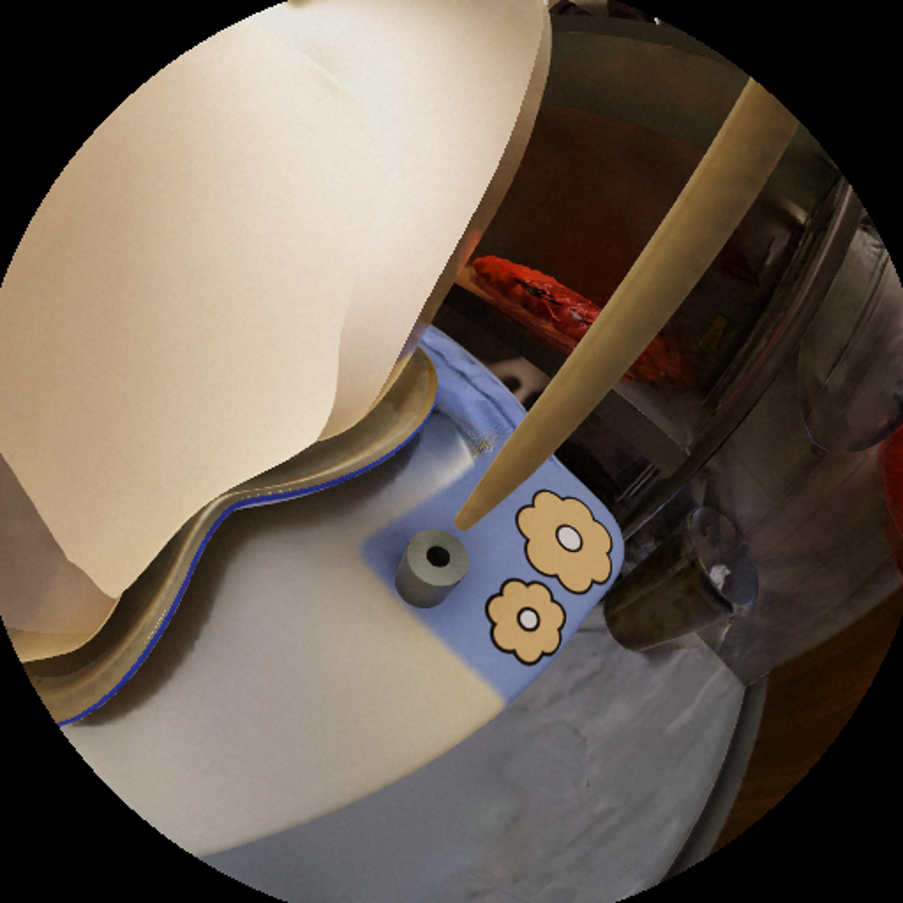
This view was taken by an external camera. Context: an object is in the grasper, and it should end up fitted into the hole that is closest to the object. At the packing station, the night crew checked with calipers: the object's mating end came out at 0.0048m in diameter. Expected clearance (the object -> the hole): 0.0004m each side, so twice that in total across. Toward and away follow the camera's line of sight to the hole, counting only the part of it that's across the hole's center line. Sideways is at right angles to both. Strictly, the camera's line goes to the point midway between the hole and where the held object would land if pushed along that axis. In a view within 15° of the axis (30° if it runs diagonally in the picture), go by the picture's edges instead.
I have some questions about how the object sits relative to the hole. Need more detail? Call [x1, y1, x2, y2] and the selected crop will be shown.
[380, 410, 560, 590]
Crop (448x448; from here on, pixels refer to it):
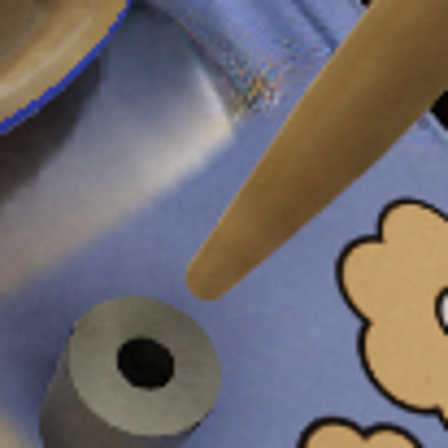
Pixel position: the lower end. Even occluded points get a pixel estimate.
(202, 283)
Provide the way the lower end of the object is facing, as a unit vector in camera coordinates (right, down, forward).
[-0.36, 0.59, 0.72]
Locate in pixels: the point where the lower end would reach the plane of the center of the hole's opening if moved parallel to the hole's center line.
(152, 367)
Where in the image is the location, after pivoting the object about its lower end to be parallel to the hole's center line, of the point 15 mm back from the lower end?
(275, 160)
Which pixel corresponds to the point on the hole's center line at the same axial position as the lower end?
(195, 279)
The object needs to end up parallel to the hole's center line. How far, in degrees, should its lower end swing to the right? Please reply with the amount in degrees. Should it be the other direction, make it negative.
6
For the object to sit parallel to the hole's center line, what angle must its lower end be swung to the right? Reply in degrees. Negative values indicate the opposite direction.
6
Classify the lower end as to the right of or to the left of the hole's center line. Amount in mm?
0.7 mm right
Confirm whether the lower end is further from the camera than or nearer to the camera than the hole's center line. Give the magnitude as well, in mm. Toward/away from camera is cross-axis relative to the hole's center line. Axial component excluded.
0.0 mm
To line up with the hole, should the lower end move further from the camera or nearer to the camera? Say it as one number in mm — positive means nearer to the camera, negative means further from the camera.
0.0
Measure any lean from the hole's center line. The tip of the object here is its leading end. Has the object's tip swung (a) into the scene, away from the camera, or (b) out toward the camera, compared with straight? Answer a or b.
a
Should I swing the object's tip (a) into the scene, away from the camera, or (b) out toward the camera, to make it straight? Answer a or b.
b
